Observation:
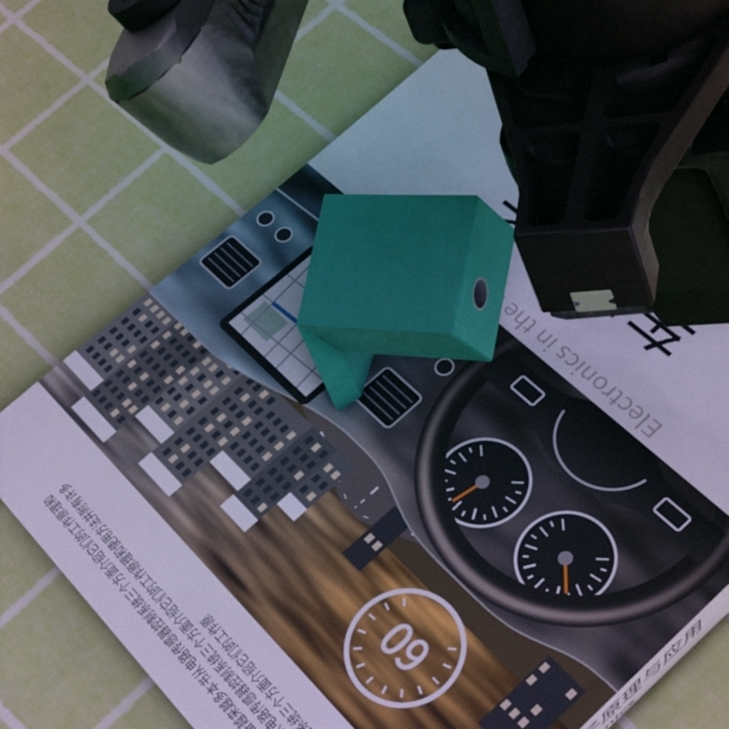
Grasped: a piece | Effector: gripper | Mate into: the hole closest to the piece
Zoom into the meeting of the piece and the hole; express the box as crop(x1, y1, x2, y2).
crop(450, 240, 570, 360)
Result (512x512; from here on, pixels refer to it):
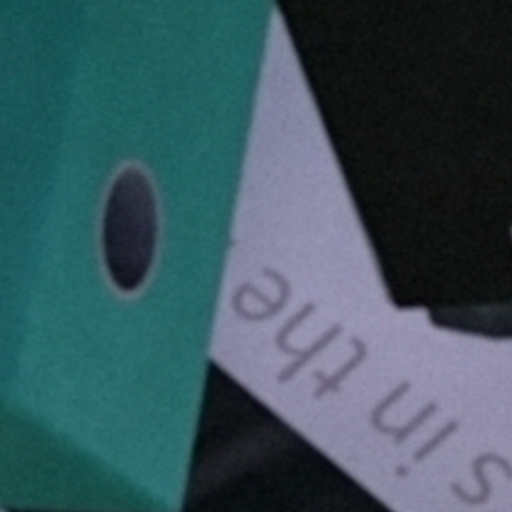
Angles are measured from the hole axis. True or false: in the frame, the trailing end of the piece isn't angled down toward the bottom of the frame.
True
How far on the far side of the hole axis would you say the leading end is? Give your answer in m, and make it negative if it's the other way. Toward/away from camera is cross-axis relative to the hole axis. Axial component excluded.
0.0001
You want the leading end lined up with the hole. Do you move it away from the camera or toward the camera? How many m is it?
0.0001 m toward
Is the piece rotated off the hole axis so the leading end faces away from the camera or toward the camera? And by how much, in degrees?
7.5° toward
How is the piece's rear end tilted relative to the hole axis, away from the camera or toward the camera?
away
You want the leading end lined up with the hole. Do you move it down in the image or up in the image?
up
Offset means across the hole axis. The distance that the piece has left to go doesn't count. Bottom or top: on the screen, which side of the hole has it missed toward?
bottom
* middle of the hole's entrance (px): (130, 229)
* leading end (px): (432, 293)
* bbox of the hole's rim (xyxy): [102, 168, 157, 291]
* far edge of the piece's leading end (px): (445, 294)
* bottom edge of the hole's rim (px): (127, 291)
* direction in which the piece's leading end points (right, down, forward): [-0.92, 0.07, 0.40]
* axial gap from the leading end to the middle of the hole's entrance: 0.0192 m
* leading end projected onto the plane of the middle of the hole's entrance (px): (128, 279)
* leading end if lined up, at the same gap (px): (434, 242)
